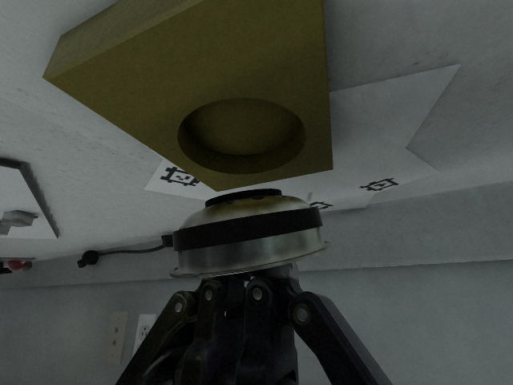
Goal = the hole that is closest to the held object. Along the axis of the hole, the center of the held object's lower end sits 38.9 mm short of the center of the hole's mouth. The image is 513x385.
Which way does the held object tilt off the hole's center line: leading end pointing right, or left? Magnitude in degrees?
7° left
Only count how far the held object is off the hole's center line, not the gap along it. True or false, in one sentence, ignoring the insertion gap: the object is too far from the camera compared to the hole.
False, it is not too far from the camera.
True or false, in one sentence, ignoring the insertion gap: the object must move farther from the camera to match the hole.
True, it must move farther from the camera.
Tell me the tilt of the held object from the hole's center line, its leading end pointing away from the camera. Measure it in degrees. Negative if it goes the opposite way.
-11
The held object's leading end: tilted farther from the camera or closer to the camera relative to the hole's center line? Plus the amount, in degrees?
11° closer
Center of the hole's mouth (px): [243, 146]
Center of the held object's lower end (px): [243, 198]
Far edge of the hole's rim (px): [243, 174]
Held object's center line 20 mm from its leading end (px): [249, 234]
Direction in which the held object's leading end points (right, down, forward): [-0.16, -0.97, 0.17]
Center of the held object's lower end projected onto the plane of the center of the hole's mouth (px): [242, 139]
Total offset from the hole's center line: 8 mm
